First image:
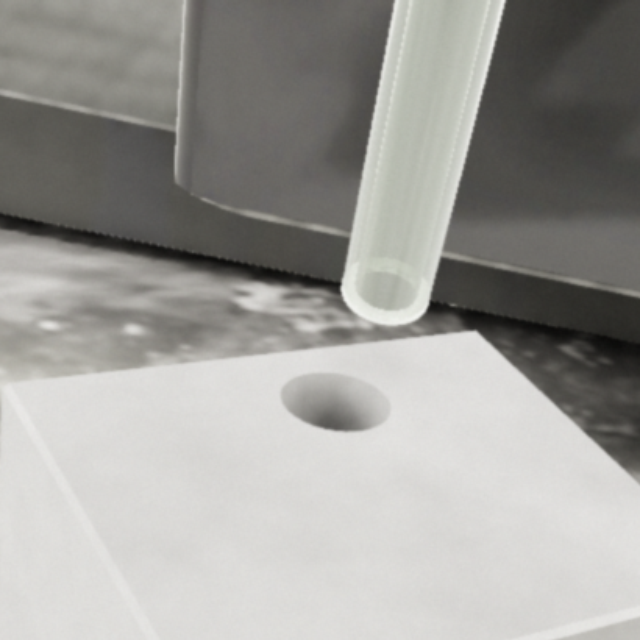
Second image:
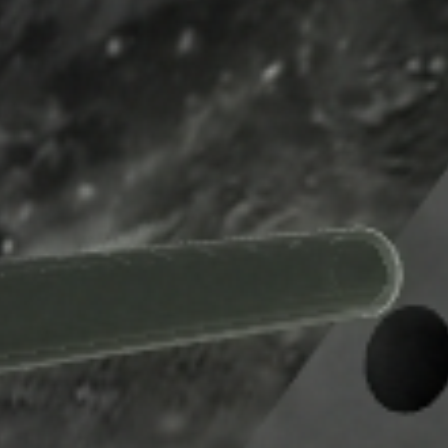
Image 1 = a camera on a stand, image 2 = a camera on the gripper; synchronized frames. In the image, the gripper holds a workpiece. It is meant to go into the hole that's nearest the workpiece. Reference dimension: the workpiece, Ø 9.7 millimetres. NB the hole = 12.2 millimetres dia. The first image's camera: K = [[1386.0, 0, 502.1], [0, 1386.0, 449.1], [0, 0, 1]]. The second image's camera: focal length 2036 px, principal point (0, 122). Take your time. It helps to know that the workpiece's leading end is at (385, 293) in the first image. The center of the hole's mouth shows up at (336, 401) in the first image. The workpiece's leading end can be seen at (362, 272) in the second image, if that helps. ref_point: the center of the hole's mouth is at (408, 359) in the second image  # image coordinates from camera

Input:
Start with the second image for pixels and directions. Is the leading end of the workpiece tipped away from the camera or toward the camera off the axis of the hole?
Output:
away
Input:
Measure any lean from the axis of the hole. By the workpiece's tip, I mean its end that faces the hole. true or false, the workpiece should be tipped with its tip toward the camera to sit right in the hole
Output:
true
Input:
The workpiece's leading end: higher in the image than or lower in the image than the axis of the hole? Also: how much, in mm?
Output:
higher, 8 mm
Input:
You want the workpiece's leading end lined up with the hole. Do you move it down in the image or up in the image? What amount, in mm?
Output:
down, 8 mm
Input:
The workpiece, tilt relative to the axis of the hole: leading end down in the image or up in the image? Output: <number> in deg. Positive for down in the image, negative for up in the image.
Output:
-13
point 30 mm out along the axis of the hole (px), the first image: (380, 144)
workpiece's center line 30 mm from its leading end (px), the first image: (435, 66)
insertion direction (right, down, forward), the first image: [-0.21, 0.83, 0.52]
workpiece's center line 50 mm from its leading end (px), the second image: (73, 307)
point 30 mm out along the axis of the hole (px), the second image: (232, 306)
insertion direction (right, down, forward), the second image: [0.73, 0.25, 0.64]
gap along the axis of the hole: 11 mm
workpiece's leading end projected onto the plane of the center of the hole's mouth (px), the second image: (420, 291)
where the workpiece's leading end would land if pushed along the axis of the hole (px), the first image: (370, 375)
